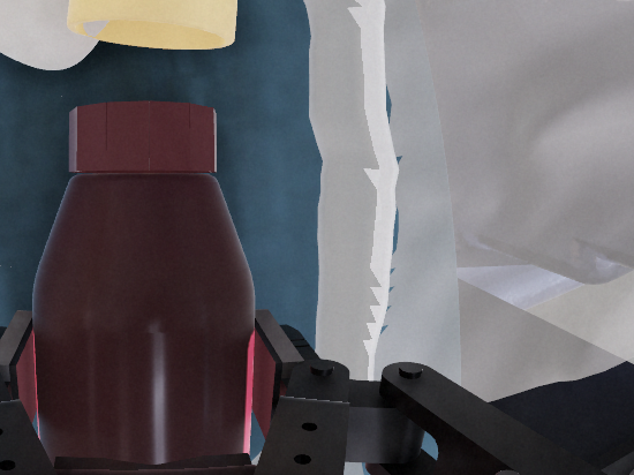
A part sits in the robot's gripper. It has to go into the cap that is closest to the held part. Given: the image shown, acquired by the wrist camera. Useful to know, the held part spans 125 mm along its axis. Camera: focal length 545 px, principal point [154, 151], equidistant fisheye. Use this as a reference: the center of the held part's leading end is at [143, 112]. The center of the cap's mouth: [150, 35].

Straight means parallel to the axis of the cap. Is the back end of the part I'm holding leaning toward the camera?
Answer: Yes.
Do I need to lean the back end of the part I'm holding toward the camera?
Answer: No.
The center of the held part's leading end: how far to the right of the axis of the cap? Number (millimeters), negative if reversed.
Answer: +0.1
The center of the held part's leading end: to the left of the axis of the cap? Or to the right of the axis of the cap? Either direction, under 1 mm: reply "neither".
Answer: neither
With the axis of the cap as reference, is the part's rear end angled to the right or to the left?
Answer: Right
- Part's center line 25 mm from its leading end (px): [143, 211]
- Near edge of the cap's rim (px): [151, 21]
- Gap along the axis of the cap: 19.7 mm
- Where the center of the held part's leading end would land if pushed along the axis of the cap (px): [150, 35]
